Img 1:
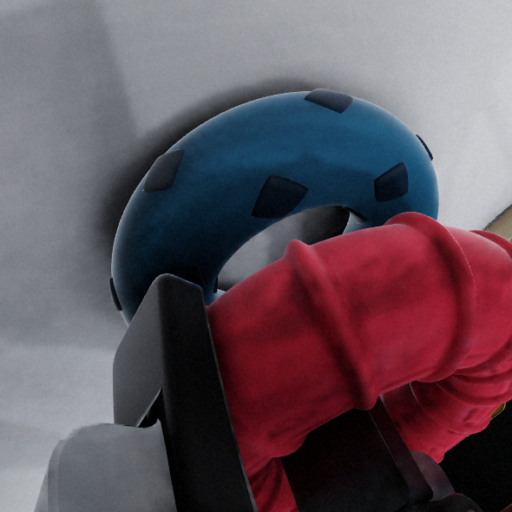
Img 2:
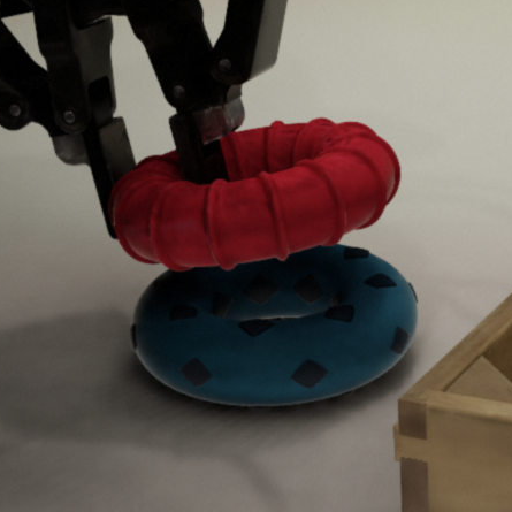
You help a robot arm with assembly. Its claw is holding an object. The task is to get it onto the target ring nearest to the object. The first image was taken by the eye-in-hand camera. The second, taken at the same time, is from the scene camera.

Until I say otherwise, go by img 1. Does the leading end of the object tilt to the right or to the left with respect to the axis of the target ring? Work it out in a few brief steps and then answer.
Leading end at (330, 359)
10 mm back along its center line: (347, 392)
If it were straight, that would be at (349, 393)
The difference has a component of 1.5 px to the left
At about 4.31 px/mm, that's 1.5 / 4.31 = 0.3 mm
Its rear end leans asin(0.3 / 10) = 2° that way, so its leading end points to the right
Answer: right
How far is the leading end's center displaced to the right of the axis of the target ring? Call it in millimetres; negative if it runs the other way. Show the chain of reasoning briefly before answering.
Leading end at (330, 359), target ring at (310, 296)
Gap along the axis ≈ 17.9 mm
Pushed straight on, it lands at (299, 304)
Its miss has a component of 12.9 px to the left
Scale that way ≈ 3.8 px/mm
Offset = 12.9 / 3.8 = 3.4 mm
Answer: -3.4
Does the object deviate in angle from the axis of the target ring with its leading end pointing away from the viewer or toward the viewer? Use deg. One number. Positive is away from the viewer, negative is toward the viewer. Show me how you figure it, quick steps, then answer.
If it were straight, the object would be seen about 69° from end-on
It's seen about 60° from end-on
Its rear end leans 69 - 60 = 9° toward the viewer, so its leading end points away from the viewer
Answer: 9
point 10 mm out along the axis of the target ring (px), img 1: (327, 326)
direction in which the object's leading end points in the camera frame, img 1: [-0.35, -0.65, 0.67]
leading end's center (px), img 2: (262, 232)
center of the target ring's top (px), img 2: (272, 279)
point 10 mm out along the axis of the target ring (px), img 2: (270, 251)
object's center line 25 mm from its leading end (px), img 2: (248, 161)
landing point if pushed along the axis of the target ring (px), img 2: (266, 282)
